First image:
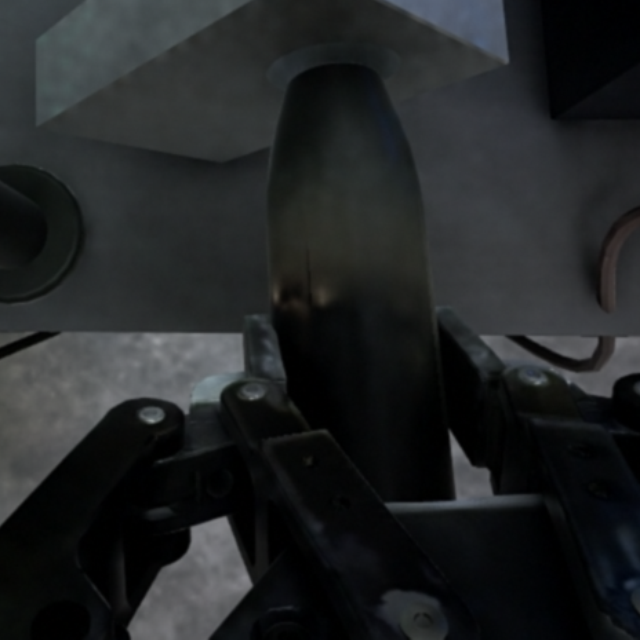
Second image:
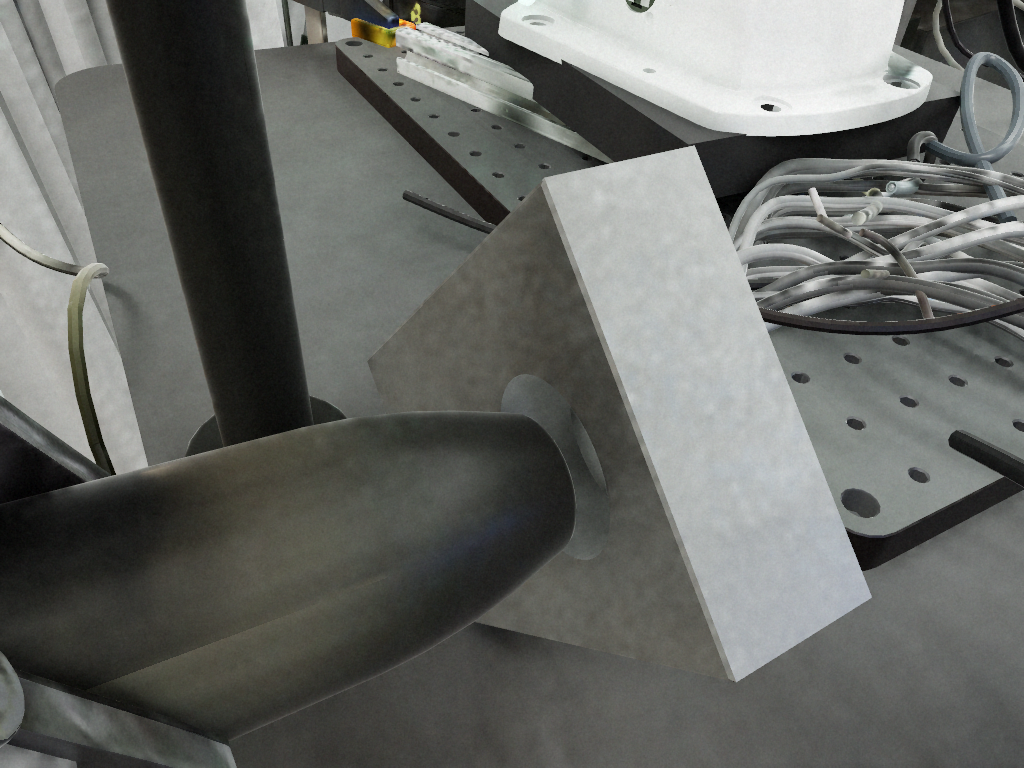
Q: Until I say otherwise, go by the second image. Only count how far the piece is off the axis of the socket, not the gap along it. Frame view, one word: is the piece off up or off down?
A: down
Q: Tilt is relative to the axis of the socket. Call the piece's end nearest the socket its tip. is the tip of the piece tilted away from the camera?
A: yes
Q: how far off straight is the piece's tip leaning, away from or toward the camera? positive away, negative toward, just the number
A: +4°
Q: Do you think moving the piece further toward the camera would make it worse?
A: No
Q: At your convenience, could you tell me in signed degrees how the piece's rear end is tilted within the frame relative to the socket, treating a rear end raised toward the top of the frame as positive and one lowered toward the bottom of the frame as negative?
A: +3°
